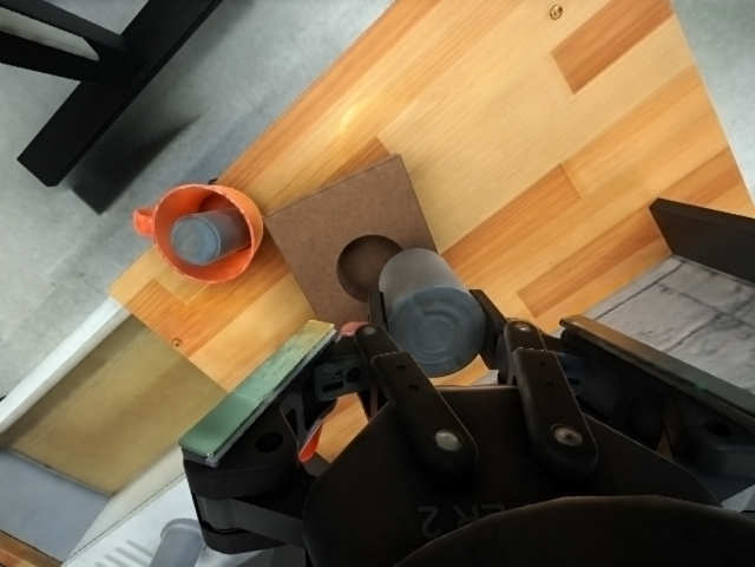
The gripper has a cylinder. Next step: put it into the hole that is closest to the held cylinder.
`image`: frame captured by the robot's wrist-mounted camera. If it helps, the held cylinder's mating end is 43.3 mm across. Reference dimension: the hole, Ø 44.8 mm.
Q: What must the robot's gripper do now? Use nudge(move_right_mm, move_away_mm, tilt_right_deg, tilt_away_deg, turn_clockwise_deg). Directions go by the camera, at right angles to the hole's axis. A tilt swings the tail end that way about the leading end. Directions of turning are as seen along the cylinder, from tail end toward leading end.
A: nudge(-23.7, -8.8, -1, 1, 0)

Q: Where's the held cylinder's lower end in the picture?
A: [415, 283]

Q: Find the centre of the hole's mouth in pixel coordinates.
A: [373, 270]

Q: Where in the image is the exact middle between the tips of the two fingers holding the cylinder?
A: [424, 306]

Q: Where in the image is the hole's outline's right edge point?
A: [408, 263]

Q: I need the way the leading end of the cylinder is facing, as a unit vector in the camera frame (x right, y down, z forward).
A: [-0.04, -0.35, 0.94]

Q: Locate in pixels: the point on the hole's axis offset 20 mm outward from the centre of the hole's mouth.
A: [373, 282]

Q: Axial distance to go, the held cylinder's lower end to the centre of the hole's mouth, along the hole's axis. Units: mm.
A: 12.3 mm

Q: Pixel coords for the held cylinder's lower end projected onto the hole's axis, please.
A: [373, 277]

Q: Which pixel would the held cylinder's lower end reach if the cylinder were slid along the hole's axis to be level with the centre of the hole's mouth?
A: [413, 276]
